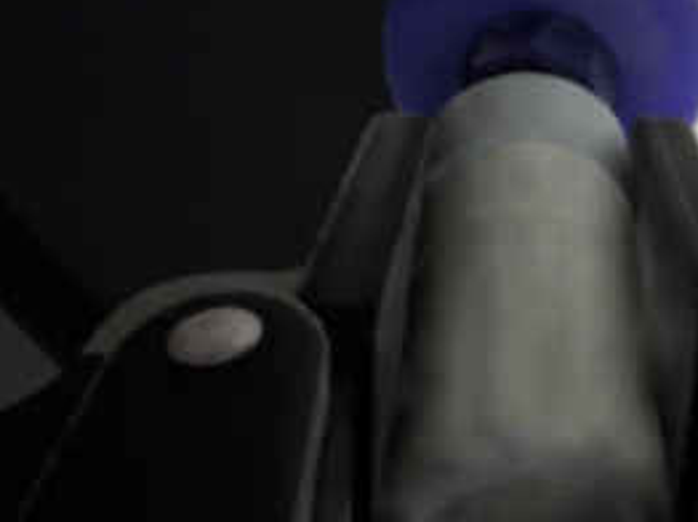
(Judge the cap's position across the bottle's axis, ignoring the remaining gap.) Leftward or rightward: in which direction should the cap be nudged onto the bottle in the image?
Leftward

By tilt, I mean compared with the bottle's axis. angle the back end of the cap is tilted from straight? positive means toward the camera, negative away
+3.0°

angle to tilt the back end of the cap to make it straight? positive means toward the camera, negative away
-3.0°

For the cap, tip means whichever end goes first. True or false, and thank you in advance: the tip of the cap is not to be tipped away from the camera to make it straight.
True

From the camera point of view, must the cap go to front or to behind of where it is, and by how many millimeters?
To front, 3.5 mm

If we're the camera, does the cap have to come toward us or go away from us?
toward us

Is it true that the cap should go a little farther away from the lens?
No

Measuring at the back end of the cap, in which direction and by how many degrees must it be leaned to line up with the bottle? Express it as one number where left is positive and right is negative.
+7.4°

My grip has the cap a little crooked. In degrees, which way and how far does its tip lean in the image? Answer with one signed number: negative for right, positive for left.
7.4°

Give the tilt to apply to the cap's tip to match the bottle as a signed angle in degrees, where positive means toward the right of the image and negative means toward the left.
+7.4°
